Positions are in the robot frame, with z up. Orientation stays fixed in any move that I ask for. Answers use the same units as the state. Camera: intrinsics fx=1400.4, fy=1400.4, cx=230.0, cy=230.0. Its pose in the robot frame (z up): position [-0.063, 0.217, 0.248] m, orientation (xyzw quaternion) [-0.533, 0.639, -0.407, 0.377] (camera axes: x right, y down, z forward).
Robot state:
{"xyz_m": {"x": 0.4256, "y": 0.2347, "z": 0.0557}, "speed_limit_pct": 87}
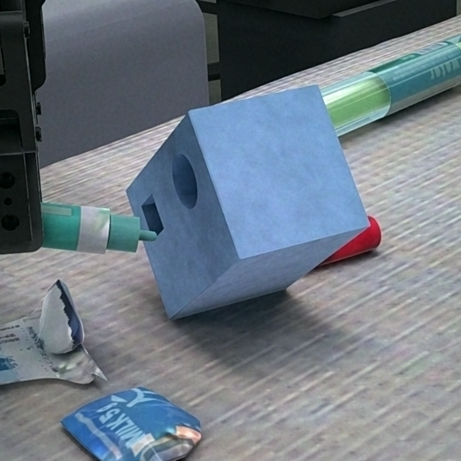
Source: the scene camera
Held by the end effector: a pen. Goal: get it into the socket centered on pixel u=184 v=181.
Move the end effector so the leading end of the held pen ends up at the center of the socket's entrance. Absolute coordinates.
{"x": 0.4420, "y": 0.2214, "z": 0.0710}
